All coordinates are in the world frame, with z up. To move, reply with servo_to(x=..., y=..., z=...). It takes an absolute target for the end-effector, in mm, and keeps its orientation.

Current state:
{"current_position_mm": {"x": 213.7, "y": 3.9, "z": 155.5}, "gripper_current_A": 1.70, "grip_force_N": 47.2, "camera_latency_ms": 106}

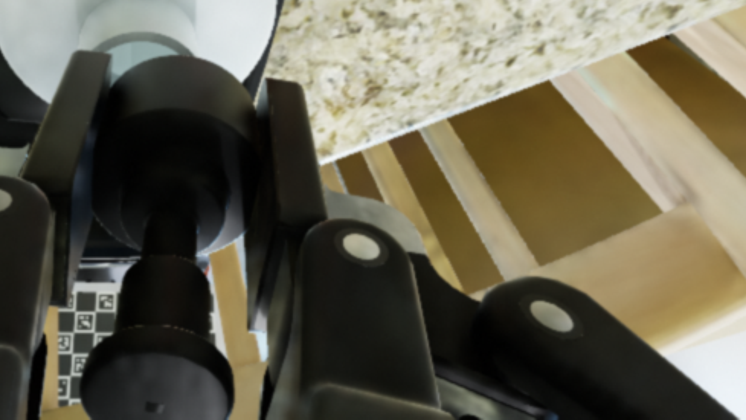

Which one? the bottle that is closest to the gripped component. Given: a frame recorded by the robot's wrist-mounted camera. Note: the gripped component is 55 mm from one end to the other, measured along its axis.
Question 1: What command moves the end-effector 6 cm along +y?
servo_to(x=213.7, y=63.9, z=155.5)
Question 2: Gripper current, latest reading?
1.70 A
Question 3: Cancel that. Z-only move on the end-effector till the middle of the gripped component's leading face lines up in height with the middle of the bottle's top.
servo_to(x=213.7, y=3.9, z=146.7)
